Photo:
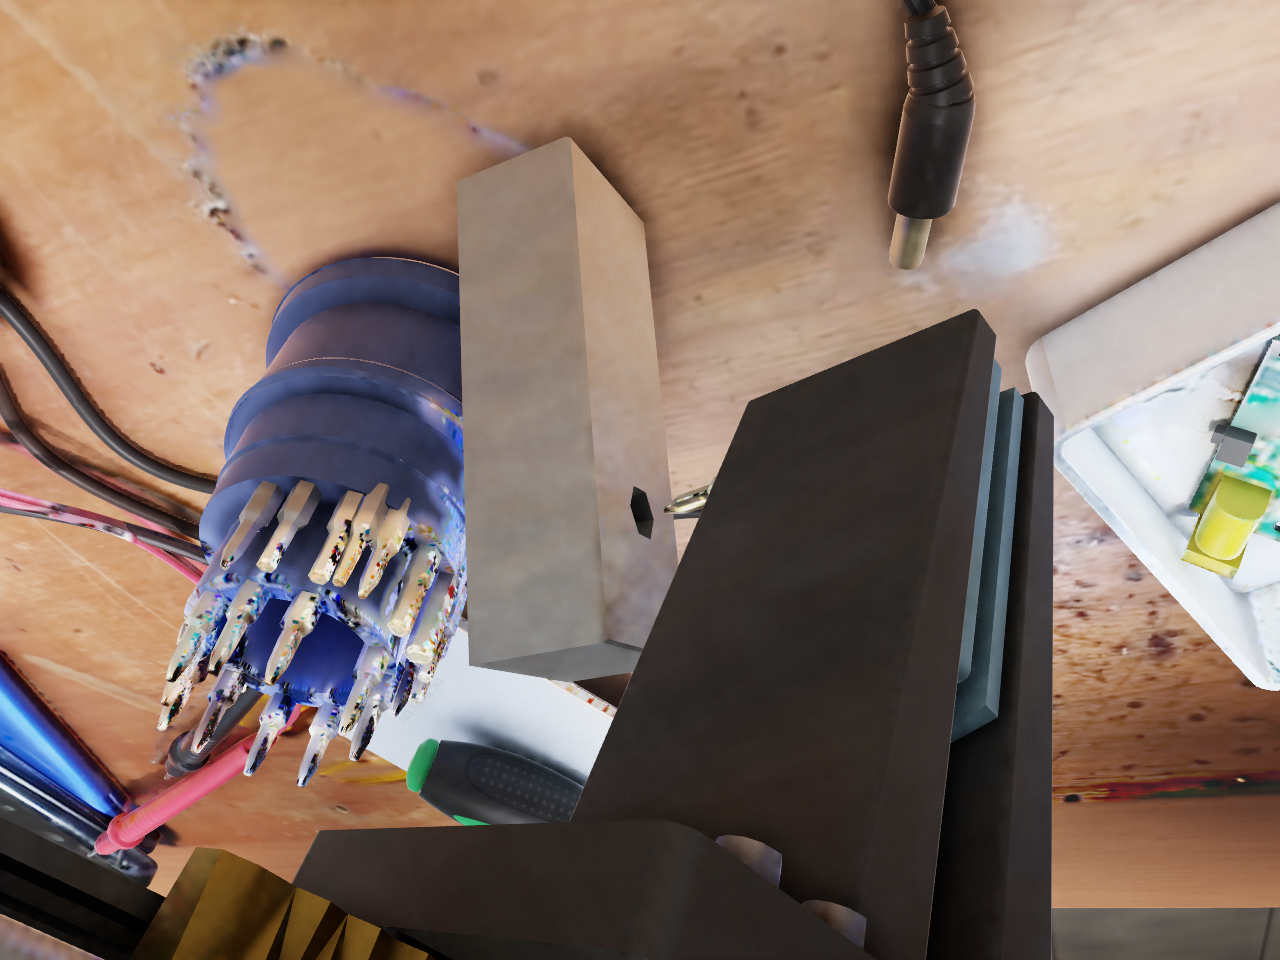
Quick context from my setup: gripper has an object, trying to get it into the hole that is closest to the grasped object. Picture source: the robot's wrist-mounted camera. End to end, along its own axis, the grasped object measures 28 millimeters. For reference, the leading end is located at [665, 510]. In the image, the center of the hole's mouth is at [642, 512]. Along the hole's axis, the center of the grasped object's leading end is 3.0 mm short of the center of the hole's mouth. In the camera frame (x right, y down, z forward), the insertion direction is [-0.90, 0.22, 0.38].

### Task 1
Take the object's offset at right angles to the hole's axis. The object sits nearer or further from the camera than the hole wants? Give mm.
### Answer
Further, 1.0 mm.
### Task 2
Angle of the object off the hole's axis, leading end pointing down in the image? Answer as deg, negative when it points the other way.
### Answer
5
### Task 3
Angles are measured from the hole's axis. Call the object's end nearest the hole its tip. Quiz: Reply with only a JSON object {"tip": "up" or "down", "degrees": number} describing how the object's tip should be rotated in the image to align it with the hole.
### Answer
{"tip": "up", "degrees": 5}
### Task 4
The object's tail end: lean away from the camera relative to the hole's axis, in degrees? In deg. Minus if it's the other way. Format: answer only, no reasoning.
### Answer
-20
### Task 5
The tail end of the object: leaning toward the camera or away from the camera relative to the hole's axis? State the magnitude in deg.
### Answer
20° toward
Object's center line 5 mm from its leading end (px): [691, 501]
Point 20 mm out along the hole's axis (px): [779, 481]
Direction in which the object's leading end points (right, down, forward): [-0.69, 0.28, 0.66]
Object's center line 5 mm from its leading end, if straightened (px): [698, 503]
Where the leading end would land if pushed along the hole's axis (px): [645, 515]
